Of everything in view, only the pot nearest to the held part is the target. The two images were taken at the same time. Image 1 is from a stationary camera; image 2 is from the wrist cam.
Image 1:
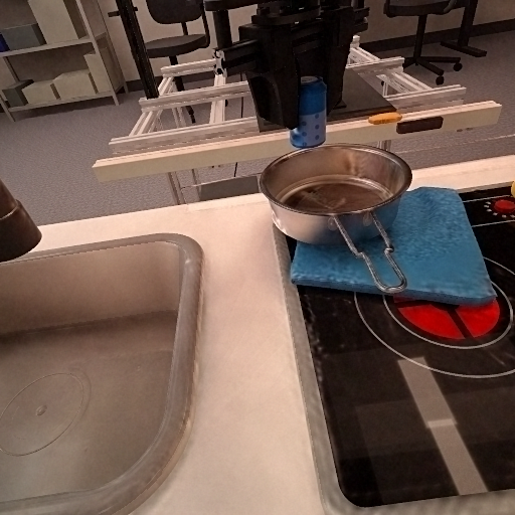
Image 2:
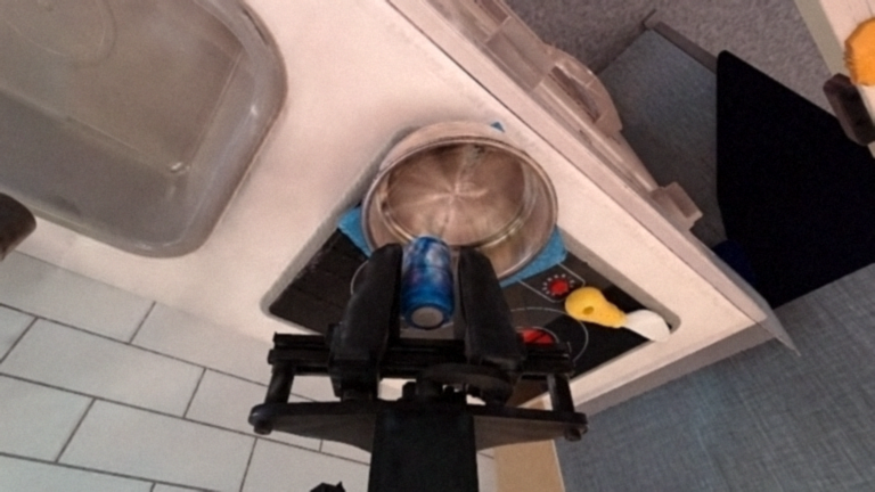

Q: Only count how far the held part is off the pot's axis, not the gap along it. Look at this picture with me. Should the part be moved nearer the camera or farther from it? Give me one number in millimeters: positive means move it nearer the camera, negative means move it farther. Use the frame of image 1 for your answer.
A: -8.0 mm
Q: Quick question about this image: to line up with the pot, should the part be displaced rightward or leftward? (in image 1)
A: It should be displaced rightward.
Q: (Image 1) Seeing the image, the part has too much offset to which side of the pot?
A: The left
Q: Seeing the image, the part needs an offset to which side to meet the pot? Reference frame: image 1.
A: The right
